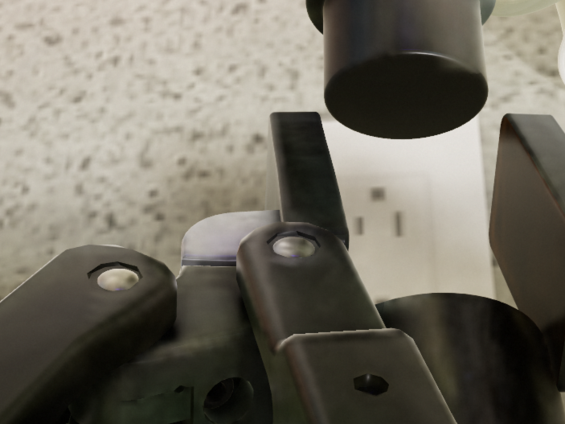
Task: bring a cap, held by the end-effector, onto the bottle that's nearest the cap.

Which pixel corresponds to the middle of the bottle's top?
[405, 99]
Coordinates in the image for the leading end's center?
[428, 355]
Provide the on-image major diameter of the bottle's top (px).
165
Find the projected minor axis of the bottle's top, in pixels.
88
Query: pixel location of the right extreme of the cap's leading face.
[546, 345]
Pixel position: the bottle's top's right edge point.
[489, 95]
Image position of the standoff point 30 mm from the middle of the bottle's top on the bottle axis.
[415, 285]
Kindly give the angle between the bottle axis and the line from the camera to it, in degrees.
58
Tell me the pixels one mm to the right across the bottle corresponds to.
6.7
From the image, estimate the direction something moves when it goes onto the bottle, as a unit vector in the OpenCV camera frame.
[0.04, -0.82, 0.57]
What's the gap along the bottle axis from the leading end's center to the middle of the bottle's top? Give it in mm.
41 mm
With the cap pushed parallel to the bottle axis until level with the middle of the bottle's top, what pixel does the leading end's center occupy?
[412, 86]
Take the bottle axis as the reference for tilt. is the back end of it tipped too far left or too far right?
right
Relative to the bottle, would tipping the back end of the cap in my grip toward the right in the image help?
No
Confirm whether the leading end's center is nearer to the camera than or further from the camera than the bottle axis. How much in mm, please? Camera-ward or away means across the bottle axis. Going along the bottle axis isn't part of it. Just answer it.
4 mm nearer
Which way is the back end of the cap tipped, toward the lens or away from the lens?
Toward the lens
